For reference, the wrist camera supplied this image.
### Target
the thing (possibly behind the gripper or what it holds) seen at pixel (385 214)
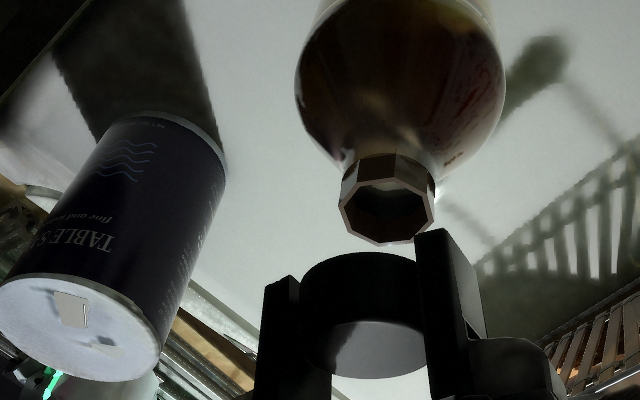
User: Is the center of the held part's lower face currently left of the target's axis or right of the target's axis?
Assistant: left

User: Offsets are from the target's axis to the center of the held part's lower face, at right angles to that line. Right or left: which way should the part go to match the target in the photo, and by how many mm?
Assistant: Right, 2.6 mm

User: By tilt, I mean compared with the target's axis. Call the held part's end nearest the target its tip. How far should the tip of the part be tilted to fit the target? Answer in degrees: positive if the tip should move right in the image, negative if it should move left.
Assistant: +7°

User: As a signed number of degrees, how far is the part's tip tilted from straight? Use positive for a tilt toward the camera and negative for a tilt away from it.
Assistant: +9°

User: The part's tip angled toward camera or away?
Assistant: toward

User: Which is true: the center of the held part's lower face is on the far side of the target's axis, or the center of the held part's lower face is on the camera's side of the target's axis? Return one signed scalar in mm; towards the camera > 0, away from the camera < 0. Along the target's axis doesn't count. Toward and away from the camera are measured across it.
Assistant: +2.3
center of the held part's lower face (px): (367, 289)
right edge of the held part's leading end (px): (436, 290)
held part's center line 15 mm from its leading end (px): (368, 350)
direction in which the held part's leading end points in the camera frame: [0.03, -0.77, 0.63]
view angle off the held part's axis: 59°
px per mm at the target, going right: 3.8
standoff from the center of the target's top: 28.2 mm
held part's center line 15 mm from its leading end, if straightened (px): (361, 344)
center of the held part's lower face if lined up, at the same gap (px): (378, 297)
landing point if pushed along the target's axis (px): (376, 206)
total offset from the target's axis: 3.4 mm
